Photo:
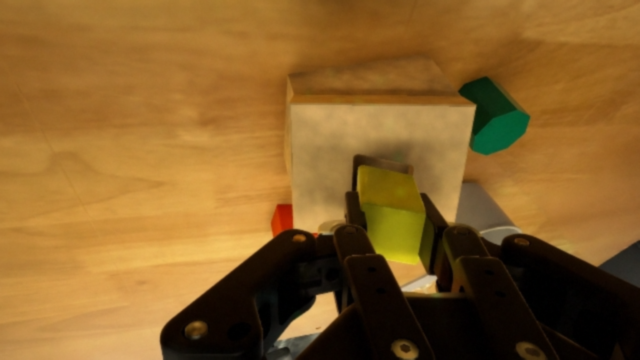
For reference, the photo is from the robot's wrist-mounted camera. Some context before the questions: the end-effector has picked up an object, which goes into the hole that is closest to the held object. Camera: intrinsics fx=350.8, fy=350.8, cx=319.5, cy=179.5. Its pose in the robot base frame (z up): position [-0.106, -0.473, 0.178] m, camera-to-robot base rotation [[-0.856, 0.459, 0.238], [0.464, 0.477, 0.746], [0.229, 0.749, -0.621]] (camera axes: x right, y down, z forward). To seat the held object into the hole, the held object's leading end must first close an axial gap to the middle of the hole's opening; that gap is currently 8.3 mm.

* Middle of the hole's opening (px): [381, 187]
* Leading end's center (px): [383, 193]
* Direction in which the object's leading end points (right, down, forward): [0.05, -0.50, 0.87]
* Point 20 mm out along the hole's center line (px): [386, 204]
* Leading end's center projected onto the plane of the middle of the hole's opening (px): [381, 186]

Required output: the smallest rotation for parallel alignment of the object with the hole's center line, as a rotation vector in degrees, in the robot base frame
[5, -3, -2]

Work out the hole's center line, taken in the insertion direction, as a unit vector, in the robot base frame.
[0.00, 0.50, -0.86]

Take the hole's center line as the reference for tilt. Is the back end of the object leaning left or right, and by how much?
Left, 2°

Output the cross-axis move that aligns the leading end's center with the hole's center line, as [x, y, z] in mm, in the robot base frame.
[0.0, 0.2, 0.1]

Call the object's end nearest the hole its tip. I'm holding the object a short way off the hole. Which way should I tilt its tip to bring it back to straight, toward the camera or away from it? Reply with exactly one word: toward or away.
away
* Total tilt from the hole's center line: 6 deg
